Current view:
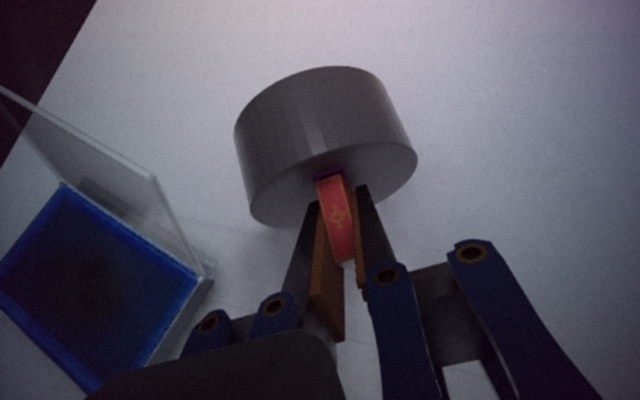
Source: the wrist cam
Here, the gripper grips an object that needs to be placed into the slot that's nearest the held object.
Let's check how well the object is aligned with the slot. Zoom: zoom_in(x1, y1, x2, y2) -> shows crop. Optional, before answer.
zoom_in(270, 110, 400, 240)
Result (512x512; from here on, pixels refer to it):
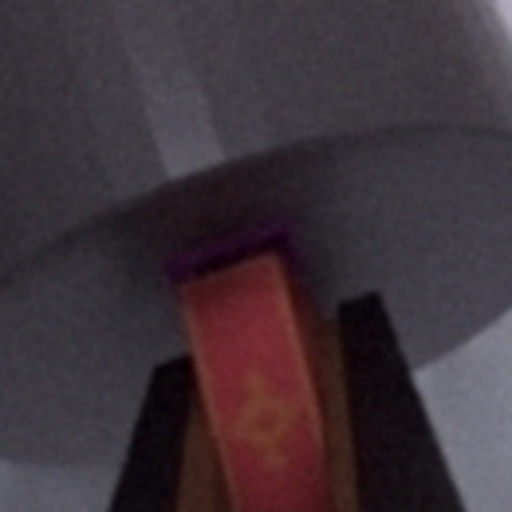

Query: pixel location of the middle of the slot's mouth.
[259, 330]

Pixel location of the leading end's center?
[283, 338]

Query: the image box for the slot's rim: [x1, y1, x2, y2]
[171, 231, 326, 405]

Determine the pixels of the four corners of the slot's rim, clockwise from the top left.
[171, 271], [286, 231], [326, 375], [239, 405]

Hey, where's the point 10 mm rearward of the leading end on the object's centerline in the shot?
[306, 422]

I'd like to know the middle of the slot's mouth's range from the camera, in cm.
14.9 cm

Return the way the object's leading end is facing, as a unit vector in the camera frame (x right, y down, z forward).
[-0.22, -0.90, 0.38]

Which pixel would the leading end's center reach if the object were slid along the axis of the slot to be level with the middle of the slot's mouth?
[274, 312]

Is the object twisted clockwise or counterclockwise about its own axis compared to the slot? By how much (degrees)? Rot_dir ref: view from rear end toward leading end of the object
8° counterclockwise

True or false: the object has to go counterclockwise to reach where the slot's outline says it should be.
False.

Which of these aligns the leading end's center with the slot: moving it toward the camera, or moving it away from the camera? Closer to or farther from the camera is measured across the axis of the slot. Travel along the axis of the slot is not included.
away

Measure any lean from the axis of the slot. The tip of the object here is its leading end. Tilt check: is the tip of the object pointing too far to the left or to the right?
right

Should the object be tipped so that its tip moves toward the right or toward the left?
Its tip should move toward the left.

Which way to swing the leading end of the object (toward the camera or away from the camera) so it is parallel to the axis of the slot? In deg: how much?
1° toward
